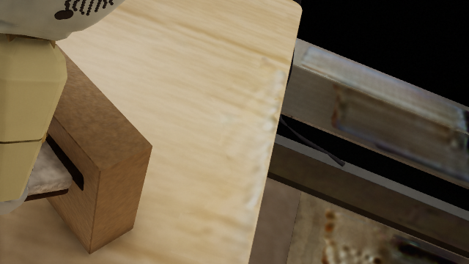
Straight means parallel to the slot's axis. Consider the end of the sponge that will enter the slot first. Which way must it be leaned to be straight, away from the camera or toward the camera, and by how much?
Toward the camera, 14°
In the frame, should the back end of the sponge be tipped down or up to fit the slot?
down
